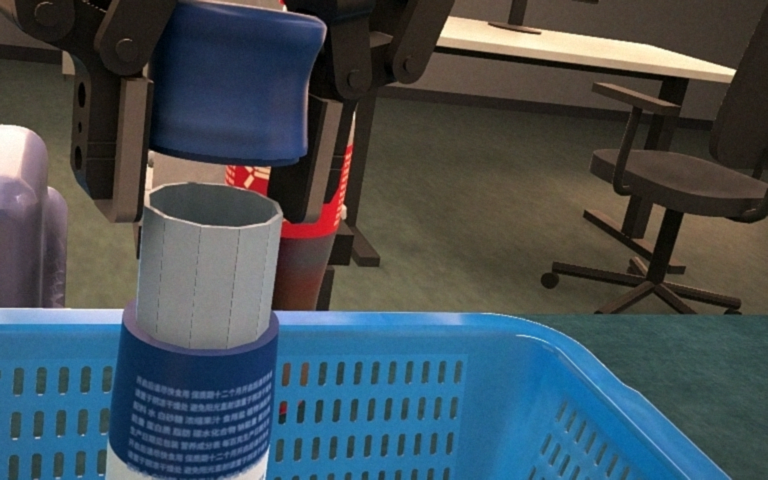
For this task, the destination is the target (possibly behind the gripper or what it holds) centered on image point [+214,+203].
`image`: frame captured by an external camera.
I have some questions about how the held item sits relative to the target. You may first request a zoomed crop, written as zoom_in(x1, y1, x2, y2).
zoom_in(0, 0, 370, 370)
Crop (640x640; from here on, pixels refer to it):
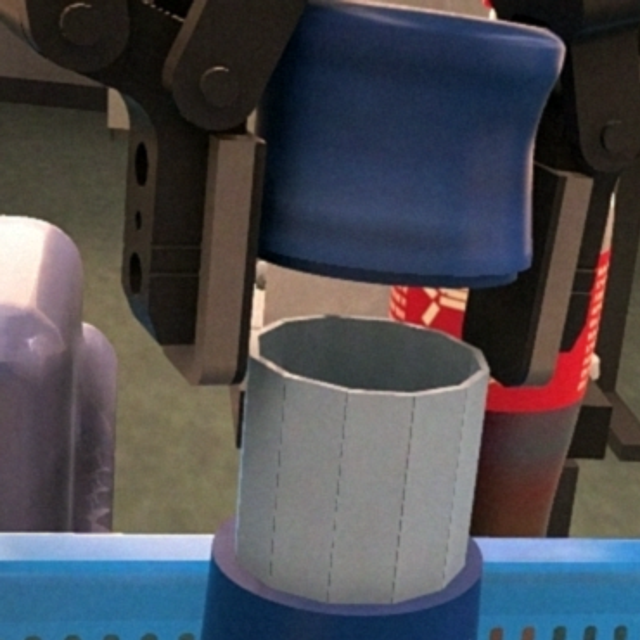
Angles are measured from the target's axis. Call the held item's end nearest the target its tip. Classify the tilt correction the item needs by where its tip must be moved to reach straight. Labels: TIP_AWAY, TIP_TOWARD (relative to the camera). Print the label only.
TIP_AWAY
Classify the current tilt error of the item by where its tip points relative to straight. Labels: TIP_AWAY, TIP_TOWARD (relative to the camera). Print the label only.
TIP_TOWARD
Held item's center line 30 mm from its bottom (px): (402, 67)
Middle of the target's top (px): (370, 351)
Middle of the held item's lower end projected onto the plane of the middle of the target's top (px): (376, 357)
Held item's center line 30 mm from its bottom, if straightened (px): (405, 69)
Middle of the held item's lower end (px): (386, 261)
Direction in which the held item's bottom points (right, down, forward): [-0.13, 0.96, 0.24]
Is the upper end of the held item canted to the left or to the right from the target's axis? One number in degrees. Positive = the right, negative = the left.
-1
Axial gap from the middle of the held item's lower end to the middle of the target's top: 16.0 mm
